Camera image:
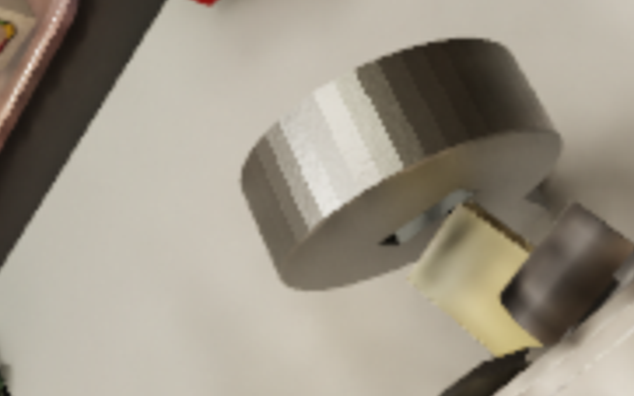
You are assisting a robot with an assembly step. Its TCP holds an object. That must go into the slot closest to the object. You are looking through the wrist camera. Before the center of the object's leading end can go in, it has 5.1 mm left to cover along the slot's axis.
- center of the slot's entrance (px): (426, 218)
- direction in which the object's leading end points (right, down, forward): [-0.76, -0.59, 0.28]
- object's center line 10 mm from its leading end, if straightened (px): (456, 274)
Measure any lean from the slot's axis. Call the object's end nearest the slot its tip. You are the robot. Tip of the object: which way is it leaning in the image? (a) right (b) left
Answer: b
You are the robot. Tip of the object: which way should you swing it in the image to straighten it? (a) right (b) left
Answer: a
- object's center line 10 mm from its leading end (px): (469, 263)
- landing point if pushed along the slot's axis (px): (430, 222)
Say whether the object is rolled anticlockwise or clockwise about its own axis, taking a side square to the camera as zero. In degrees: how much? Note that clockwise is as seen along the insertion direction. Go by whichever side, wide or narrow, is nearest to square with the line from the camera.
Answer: anticlockwise, 18 deg
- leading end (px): (439, 239)
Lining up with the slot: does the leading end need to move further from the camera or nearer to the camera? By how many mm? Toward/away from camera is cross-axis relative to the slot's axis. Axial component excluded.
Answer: Unclear from this view: somewhere between 12 mm nearer and 2 mm further. I'd look again from closer, or from another side.
